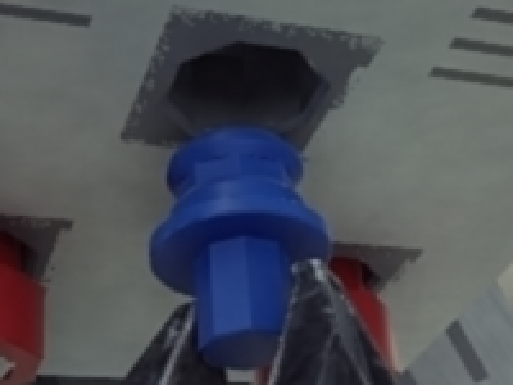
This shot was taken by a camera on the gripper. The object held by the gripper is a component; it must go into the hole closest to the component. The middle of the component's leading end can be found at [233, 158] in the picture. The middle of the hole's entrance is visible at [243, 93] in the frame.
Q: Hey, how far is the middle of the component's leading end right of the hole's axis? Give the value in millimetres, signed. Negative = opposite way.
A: -2.1

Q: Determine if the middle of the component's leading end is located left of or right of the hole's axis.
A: left

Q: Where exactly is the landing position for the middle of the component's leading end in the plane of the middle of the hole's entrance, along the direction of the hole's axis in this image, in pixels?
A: [231, 133]

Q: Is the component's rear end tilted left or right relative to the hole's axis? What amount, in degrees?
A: left, 1°

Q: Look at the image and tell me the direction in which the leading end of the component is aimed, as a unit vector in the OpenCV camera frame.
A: [-0.10, -0.82, 0.56]

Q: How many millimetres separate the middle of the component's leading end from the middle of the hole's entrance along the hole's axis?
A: 3.9 mm

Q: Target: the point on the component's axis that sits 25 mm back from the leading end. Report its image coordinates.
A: [246, 328]

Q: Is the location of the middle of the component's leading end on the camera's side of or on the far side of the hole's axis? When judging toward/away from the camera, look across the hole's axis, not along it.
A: far side

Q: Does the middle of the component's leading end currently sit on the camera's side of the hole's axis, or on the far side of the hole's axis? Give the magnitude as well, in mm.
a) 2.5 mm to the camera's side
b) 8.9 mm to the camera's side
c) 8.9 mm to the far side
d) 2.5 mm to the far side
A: c

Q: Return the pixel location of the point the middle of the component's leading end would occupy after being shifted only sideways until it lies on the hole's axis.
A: [246, 118]

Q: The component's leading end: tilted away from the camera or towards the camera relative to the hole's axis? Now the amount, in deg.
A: away, 1°
